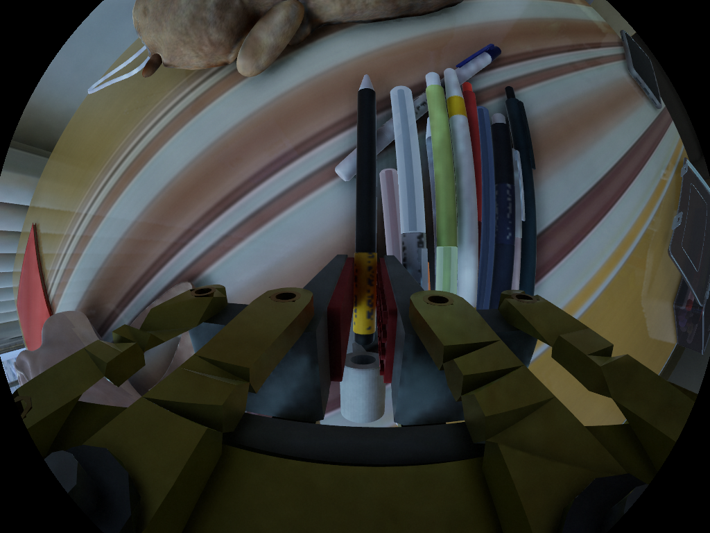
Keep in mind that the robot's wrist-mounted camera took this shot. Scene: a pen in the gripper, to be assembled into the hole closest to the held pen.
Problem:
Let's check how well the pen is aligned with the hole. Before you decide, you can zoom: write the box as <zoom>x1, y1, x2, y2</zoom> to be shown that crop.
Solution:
<zoom>310, 250, 450, 390</zoom>
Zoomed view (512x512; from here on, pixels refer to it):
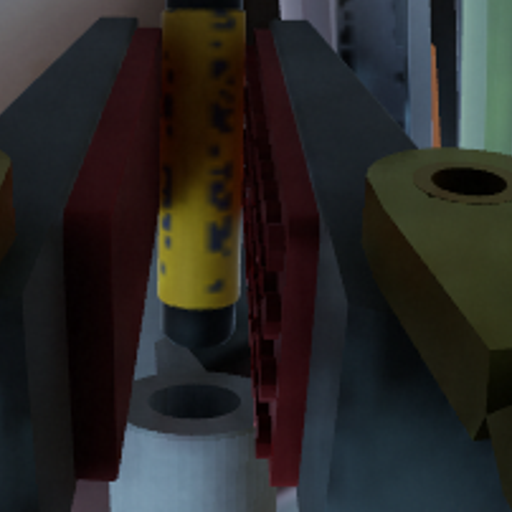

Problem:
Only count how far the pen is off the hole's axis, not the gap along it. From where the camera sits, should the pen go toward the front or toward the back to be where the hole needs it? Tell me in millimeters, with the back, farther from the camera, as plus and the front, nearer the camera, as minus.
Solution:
-8.9 mm

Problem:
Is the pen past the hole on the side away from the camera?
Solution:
Yes

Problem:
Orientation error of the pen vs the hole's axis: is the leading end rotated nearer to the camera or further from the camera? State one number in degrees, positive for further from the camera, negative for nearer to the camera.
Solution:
1
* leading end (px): [197, 339]
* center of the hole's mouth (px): [194, 400]
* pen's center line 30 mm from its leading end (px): [202, 98]
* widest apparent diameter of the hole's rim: 94 px
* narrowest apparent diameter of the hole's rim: 36 px
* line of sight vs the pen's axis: 71°
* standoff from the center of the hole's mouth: 4.7 mm
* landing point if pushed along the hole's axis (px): [197, 373]
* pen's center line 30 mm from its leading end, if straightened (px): [197, 98]
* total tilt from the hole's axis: 1°
